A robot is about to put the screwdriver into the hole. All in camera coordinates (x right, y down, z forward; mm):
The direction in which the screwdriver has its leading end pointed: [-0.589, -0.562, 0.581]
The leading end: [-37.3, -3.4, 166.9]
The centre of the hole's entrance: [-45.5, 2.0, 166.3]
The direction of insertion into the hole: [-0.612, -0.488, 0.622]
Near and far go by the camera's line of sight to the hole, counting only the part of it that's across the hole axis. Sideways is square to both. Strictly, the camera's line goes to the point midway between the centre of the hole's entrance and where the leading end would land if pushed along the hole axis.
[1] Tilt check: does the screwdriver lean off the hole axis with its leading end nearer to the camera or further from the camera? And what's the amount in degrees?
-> nearer, 4 degrees

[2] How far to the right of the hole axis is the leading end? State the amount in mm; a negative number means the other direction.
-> +9.6

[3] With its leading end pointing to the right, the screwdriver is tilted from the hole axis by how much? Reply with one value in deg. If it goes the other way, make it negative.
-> +3
